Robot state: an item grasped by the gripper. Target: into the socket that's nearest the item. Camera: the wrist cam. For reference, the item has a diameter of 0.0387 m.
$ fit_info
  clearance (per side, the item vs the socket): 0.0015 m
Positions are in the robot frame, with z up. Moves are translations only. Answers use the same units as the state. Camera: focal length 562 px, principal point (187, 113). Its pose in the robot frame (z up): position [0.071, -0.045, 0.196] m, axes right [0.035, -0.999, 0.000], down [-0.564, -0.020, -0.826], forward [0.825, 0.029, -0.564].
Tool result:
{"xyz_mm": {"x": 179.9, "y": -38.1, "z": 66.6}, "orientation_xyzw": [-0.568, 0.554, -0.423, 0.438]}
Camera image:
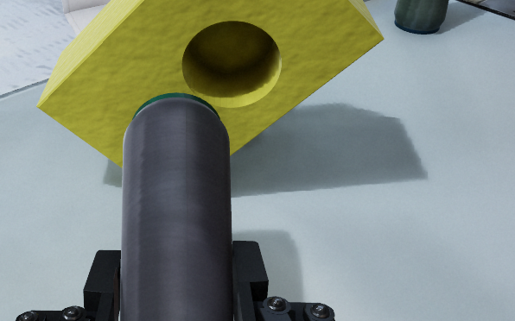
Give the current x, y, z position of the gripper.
{"x": 179.9, "y": -38.1, "z": 66.6}

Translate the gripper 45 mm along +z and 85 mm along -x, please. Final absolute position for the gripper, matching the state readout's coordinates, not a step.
{"x": 94.9, "y": -38.1, "z": 111.6}

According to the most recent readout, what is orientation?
[-0.568, 0.554, -0.423, 0.438]
